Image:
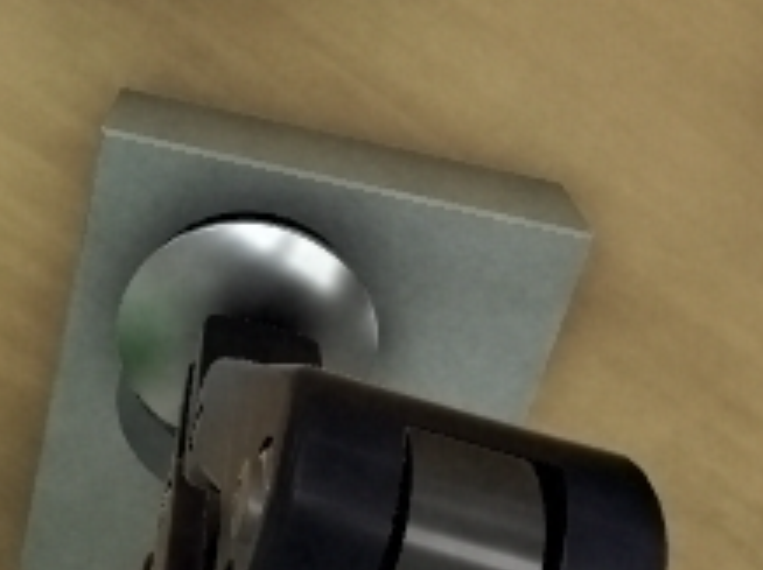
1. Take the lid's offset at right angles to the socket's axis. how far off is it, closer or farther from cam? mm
closer, 24.2 mm
